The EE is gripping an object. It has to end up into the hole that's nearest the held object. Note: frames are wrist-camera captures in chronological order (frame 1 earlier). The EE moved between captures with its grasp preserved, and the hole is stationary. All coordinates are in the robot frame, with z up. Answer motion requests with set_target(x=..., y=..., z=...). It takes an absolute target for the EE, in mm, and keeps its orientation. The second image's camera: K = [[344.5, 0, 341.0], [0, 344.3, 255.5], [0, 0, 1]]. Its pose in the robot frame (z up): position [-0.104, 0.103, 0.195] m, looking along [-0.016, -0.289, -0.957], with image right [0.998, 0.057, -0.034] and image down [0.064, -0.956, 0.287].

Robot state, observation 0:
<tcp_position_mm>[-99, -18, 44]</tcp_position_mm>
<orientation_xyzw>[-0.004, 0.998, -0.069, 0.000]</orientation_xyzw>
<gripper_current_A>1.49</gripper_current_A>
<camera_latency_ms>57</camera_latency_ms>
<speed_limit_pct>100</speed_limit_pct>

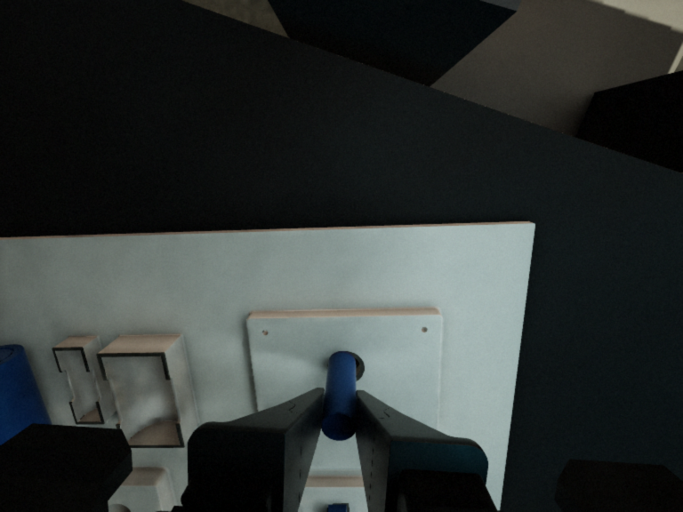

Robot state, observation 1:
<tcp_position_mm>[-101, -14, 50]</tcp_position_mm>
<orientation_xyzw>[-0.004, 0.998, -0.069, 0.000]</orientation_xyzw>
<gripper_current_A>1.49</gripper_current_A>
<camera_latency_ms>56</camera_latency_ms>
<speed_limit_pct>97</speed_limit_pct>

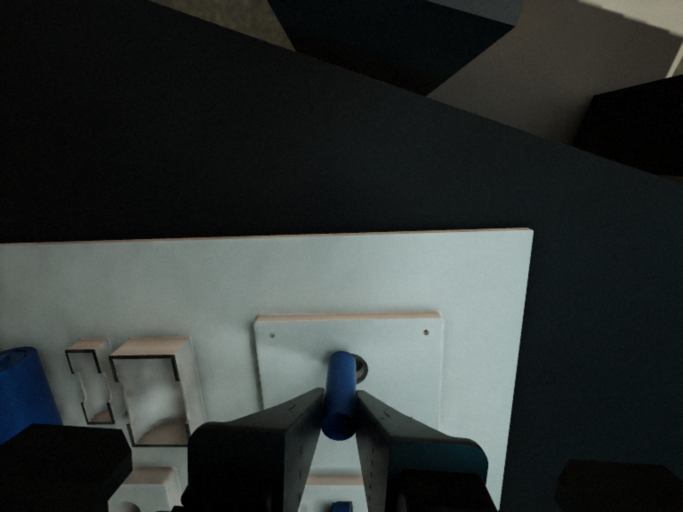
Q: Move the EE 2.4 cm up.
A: set_target(x=-101, y=-14, z=74)
